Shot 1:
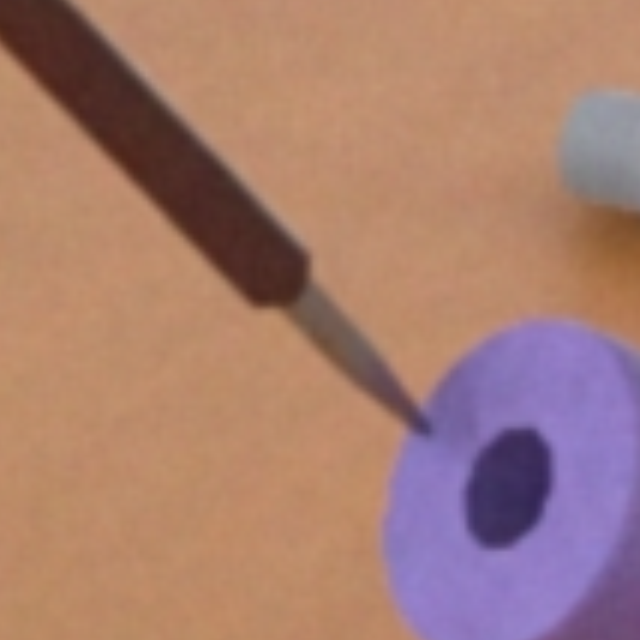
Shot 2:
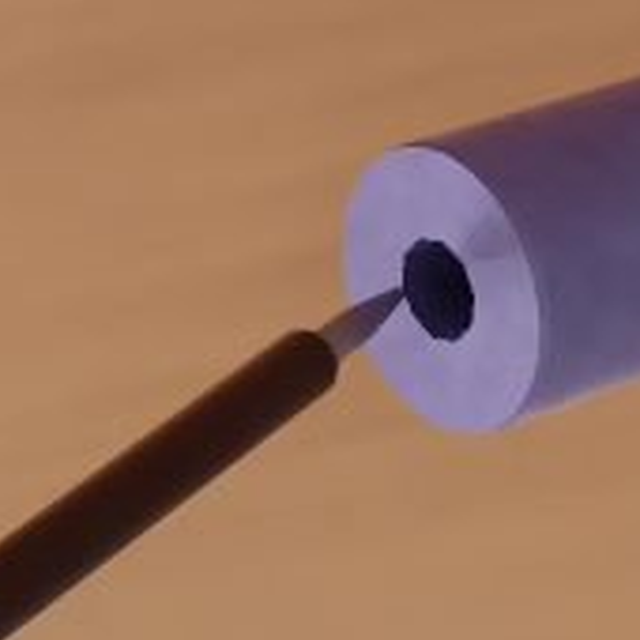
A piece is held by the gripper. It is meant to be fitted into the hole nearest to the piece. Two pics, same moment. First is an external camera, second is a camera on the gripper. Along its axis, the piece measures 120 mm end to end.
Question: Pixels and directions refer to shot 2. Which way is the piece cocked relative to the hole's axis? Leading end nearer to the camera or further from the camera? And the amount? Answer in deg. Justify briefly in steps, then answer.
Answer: If it were straight, the piece would be seen about 52° from end-on
It's seen about 33° from end-on
Its rear end leans 52 - 33 = 19° nearer to the camera, so its leading end points further from the camera
So: Further, 19°

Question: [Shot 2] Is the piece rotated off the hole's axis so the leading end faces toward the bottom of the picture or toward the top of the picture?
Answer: Up

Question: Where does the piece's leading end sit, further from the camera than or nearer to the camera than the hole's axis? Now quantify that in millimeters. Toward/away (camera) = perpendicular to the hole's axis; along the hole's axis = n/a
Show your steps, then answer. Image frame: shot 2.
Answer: Shot 2: leading end at [403, 290], hole at [437, 290]
Shot 1: leading end at [432, 437], hole at [508, 487]
Let g be the gap along the axis, d the offset away from shot 2's camera, and s the offset downward in shot 2
s ≈ -0.6 mm
In shot 2 it looks 1.8 mm out along the axis: 0.78 g + 0.62 d = 1.8
In shot 1 it looks 4.3 mm out along the axis: 0.75 g - 0.52 d - 0.41 s = 4.3
Solving: g = 4.0 mm, d = -2.1 mm
So: Nearer, 2.1 mm
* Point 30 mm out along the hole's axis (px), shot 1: [54, 296]
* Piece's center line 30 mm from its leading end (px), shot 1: [39, 25]
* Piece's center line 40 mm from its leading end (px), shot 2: [33, 566]
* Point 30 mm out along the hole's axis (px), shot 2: [16, 427]
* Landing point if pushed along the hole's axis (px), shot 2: [455, 273]
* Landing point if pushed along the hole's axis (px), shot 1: [489, 462]
